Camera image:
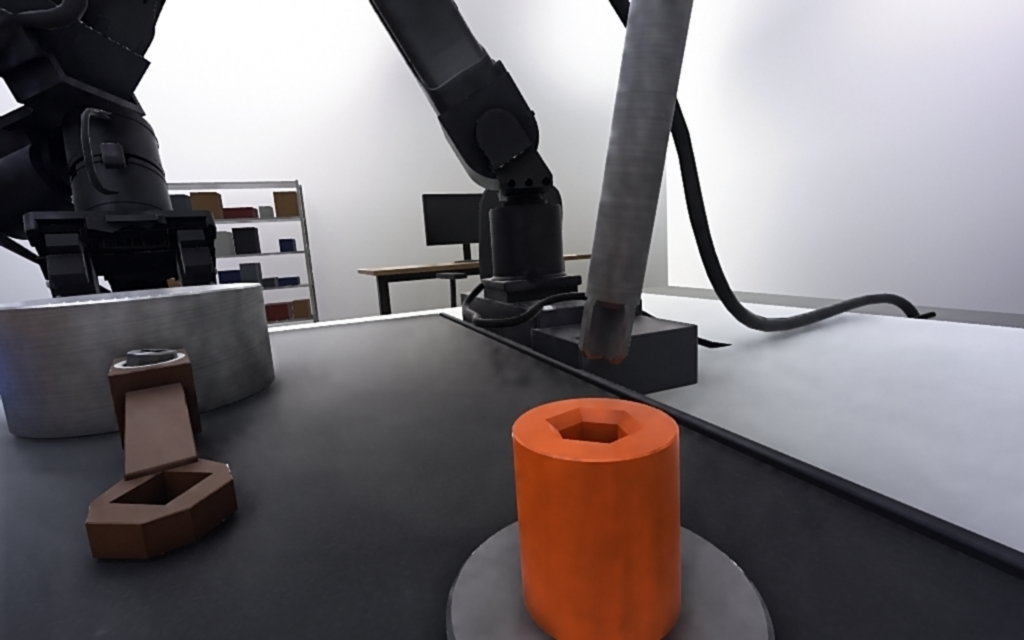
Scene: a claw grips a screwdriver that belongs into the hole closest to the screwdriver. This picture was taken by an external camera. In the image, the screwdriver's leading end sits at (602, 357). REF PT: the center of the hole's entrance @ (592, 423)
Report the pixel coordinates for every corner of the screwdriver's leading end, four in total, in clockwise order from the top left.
(583, 348), (626, 356), (623, 367), (577, 358)
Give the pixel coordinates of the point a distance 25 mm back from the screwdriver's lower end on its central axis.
(627, 206)
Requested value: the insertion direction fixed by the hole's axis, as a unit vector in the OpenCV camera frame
[0.06, 0.99, 0.15]
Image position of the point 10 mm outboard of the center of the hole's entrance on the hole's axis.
(590, 367)
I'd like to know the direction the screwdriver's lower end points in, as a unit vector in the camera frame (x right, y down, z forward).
[-0.12, 0.97, 0.20]
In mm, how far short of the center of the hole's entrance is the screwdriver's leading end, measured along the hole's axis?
11.5 mm
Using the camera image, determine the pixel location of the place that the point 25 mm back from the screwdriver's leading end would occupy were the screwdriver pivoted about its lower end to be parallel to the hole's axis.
(596, 206)
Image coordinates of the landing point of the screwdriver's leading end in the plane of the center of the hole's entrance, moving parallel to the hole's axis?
(604, 421)
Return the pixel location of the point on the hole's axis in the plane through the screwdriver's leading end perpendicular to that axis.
(590, 358)
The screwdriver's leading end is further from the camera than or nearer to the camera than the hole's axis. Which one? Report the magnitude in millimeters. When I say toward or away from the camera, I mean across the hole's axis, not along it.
0.8 mm further
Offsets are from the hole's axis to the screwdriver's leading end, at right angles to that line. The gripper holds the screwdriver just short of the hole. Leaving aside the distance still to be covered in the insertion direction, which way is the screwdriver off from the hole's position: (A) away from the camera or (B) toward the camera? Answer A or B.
A
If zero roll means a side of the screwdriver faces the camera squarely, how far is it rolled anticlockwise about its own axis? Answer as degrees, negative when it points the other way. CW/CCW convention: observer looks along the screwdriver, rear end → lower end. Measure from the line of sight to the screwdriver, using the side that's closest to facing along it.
-3.3
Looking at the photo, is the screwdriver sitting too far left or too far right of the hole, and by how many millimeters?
Too far right, 2.1 mm
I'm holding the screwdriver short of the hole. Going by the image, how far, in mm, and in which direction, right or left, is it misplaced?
2.1 mm, right
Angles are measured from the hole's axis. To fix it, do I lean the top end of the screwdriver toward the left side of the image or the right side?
Left side
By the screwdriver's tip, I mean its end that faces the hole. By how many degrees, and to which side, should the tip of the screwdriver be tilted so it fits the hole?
11.0° to the right
